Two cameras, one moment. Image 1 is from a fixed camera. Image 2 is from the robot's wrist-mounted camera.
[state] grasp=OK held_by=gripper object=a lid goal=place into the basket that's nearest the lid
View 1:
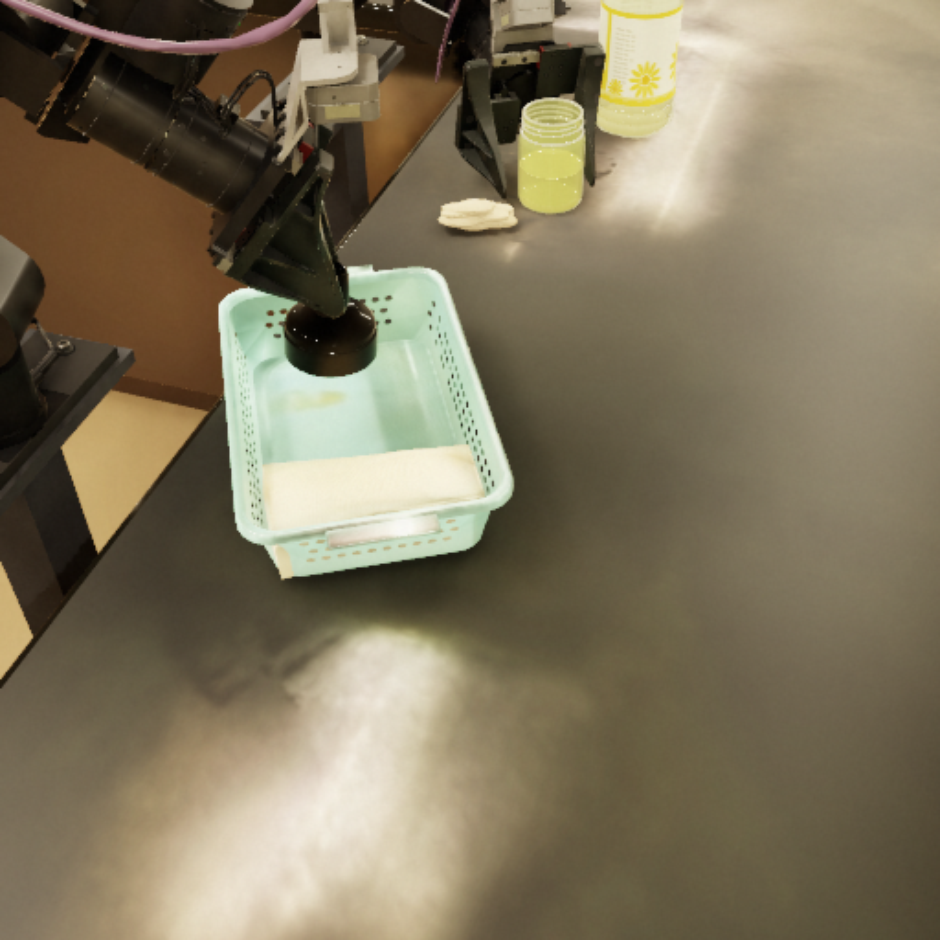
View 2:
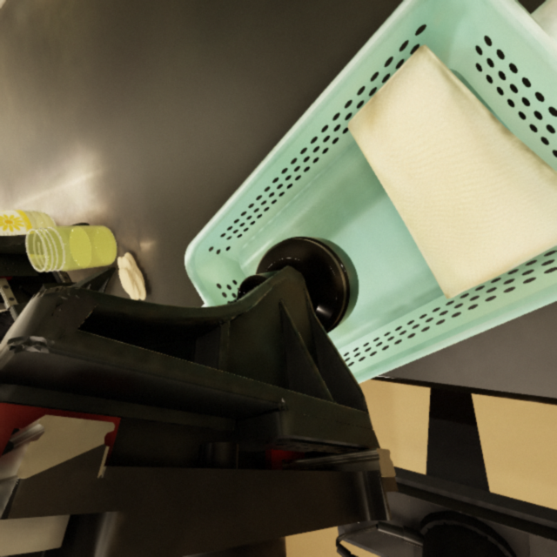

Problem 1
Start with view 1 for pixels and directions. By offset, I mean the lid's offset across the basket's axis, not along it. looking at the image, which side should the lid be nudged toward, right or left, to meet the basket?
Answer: right
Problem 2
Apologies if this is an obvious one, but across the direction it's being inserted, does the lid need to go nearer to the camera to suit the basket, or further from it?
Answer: nearer
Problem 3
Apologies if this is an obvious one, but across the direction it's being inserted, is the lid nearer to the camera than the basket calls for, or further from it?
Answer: further
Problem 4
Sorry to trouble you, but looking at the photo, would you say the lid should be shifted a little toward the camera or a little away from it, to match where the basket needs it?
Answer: toward
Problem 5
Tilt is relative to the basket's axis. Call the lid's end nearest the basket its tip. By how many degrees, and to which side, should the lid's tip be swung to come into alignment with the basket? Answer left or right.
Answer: 4 degrees, right
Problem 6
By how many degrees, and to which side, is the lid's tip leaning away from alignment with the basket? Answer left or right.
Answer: 4 degrees, left
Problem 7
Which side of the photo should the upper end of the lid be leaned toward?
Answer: The left.
